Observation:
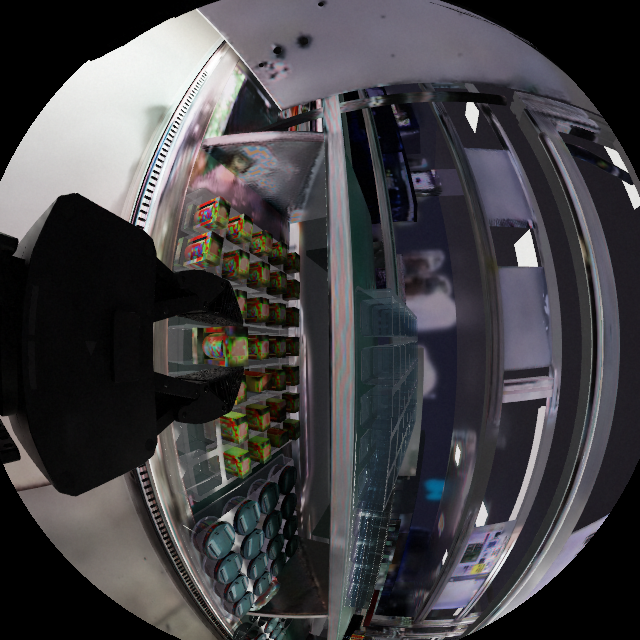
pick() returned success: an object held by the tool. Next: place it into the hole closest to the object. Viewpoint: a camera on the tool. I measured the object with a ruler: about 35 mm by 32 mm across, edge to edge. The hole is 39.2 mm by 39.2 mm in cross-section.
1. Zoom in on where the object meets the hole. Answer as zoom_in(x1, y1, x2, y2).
zoom_in(190, 290, 310, 410)
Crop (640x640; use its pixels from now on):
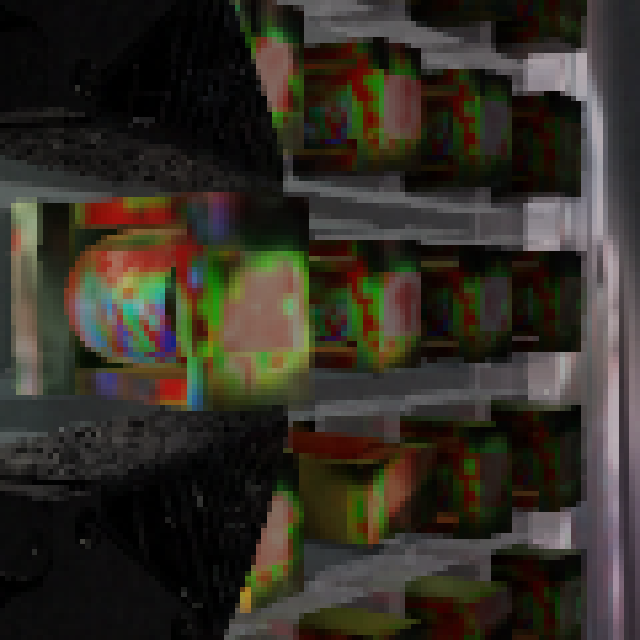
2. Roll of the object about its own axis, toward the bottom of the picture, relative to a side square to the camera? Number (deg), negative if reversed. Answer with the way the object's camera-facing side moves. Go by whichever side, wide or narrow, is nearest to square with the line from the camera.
2
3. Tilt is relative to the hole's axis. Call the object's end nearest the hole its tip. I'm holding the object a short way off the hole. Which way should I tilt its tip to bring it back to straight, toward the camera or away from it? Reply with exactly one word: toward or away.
toward
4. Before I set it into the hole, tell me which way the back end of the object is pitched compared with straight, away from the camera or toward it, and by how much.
Toward the camera by 11°
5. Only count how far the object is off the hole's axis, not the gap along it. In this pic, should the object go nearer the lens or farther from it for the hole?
Farther
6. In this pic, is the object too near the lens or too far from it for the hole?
Too near
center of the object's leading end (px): (82, 296)
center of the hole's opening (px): (47, 293)
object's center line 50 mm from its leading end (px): (253, 300)
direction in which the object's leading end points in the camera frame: [-0.86, 0.06, 0.51]
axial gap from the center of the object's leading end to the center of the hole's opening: 15.7 mm
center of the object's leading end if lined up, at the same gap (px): (101, 296)
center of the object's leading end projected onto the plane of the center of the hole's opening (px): (28, 294)
